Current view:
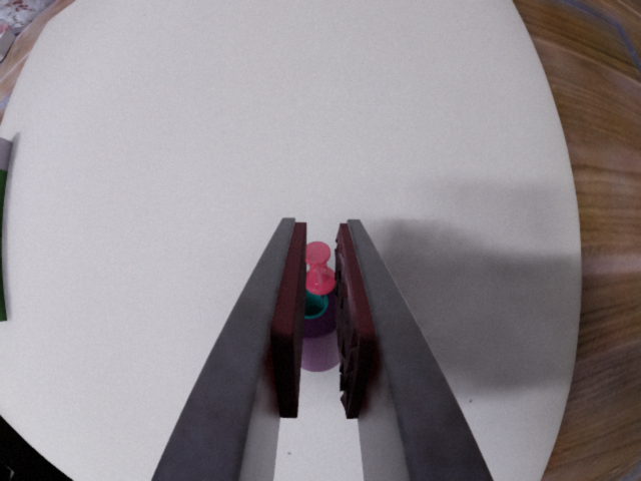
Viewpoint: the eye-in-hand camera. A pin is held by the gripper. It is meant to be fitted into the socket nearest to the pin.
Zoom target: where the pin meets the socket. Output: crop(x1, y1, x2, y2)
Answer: crop(270, 220, 380, 330)
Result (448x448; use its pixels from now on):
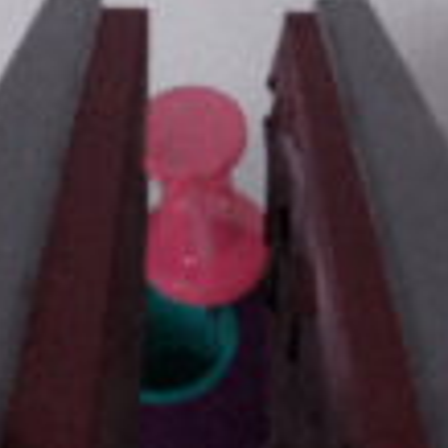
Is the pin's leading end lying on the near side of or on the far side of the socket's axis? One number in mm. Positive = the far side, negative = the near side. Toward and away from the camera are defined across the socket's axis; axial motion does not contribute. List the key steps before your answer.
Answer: Leading end at [216, 329], socket at [162, 337]
Gap along the axis ≈ 1.3 mm
Pushed straight in, it lands at [217, 338]
Its miss has a component of 8.6 px to the near side
Scale that way ≈ 11.29 px/mm
Offset = 8.6 / 11.29 = 0.8 mm
=> -0.8
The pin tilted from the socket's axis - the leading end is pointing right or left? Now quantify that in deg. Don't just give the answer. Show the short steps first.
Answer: Leading end at [216, 329]
20 mm back along its center line: [192, 164]
If it were straight, that would be at [199, 163]
The difference has a component of 6.6 px left
At about 16.33 px/mm, that's 6.6 / 16.33 = 0.4 mm
Its tail end leans asin(0.4 / 20) = 1° that way, so its leading end points right
=> 1° right
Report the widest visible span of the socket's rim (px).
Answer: 125
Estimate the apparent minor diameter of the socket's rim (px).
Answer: 107
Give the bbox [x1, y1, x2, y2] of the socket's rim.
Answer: [99, 284, 225, 392]
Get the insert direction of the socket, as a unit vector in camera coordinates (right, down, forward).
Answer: [0.06, 0.68, 0.73]
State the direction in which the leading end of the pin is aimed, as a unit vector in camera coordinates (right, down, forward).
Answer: [0.08, 0.67, 0.73]
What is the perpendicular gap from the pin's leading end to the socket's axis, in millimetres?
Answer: 4.2
